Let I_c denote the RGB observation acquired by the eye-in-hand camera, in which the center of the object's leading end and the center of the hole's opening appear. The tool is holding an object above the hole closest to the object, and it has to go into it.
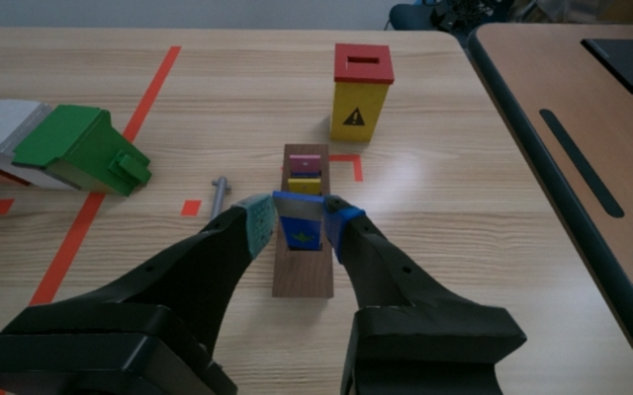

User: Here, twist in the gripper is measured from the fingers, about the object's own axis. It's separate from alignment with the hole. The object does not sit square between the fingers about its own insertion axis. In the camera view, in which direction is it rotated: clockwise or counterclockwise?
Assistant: Clockwise

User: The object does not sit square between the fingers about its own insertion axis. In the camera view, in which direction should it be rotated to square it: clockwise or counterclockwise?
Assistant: Counterclockwise

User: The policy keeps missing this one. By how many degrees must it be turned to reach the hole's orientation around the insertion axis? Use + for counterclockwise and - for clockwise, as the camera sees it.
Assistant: 8°

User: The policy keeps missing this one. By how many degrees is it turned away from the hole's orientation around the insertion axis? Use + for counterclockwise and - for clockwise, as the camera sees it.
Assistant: -8°

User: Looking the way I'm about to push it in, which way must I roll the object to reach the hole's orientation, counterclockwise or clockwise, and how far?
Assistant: Counterclockwise, 8°.

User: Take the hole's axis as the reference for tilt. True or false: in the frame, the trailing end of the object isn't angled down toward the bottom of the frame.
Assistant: True

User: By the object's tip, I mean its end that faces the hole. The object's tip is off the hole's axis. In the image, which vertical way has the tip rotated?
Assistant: Down

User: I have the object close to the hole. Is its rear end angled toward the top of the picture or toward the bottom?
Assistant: Top
